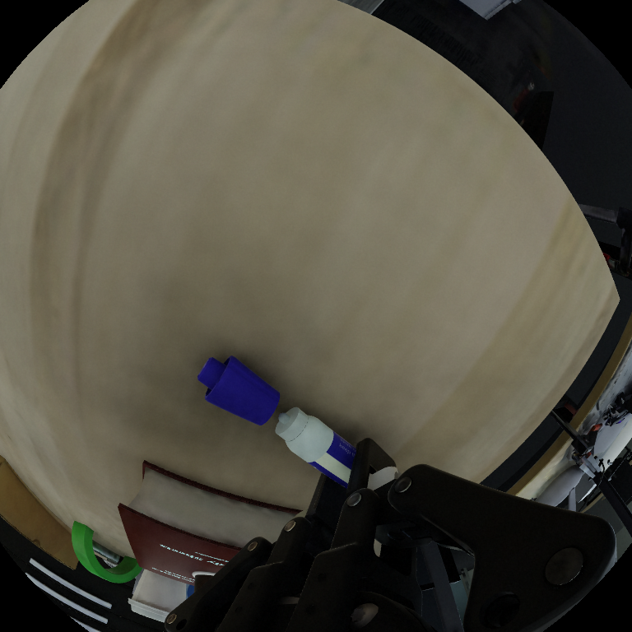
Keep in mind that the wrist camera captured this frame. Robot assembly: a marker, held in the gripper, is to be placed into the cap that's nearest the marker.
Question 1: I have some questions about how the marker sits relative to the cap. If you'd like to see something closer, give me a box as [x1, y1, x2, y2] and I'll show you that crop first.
[260, 350, 400, 490]
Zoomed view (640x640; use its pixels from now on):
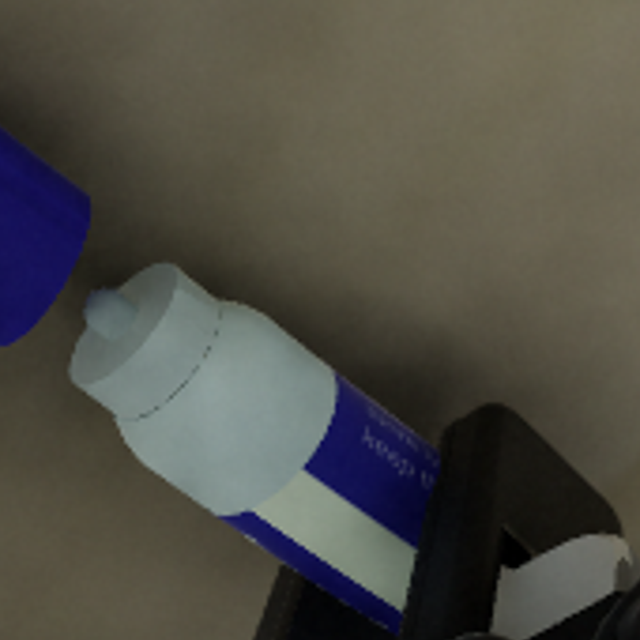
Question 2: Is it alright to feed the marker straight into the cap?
Not yet. Tilt the marker's back end 10 degrees toward the top of the picture and 3 degrees away from the viewer, pivoting on its leading end. Then push it straight in.
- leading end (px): [90, 297]
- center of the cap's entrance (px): [37, 267]
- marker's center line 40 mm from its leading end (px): [400, 531]
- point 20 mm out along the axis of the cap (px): [224, 370]
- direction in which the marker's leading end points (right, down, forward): [-0.69, -0.70, -0.18]
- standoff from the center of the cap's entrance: 5.4 mm
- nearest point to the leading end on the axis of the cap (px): [90, 297]
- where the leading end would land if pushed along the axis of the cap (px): [36, 266]
